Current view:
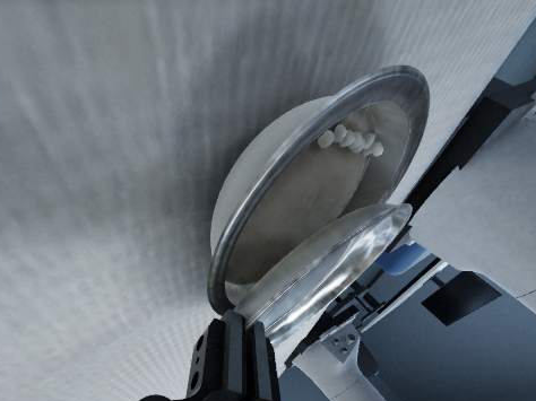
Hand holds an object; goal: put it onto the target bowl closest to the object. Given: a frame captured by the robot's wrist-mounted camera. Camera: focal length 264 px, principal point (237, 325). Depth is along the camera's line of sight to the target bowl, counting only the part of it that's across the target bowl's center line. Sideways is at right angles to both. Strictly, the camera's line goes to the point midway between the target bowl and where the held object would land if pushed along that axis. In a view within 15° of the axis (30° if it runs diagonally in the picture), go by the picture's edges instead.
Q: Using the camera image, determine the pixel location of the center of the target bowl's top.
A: (315, 235)

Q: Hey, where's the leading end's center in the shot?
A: (288, 290)

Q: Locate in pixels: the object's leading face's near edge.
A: (258, 277)

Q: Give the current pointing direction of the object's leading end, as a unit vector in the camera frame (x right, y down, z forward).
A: [-0.61, -0.75, 0.25]

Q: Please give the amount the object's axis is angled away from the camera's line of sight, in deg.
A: 77°

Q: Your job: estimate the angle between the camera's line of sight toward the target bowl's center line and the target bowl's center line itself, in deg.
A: 68°

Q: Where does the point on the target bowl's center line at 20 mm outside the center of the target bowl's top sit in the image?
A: (341, 259)

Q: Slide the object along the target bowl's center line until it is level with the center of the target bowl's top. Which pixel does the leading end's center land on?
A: (280, 281)

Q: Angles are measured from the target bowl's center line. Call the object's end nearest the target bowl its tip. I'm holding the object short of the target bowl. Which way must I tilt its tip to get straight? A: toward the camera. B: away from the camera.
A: B

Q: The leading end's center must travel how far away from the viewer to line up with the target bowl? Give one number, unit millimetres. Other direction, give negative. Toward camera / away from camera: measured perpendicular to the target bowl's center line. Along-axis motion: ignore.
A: -13.1

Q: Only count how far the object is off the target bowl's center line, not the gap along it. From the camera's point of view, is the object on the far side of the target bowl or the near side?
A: The far side
